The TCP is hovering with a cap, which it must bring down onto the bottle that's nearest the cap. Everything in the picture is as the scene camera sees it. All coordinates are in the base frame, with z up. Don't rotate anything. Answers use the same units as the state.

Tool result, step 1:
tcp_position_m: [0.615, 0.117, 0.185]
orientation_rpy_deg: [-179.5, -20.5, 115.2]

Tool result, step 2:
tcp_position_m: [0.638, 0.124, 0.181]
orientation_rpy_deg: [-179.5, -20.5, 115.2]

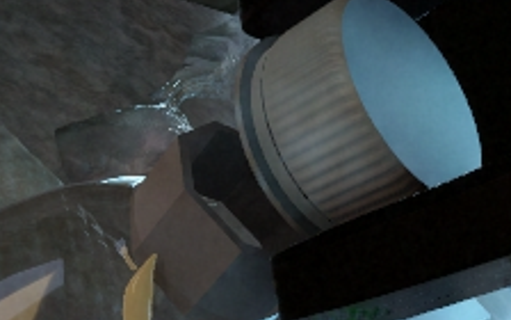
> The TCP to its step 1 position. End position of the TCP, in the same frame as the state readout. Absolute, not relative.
[0.615, 0.117, 0.185]
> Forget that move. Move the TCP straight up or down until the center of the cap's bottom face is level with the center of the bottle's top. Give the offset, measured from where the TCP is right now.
[0.000, 0.000, -0.008]
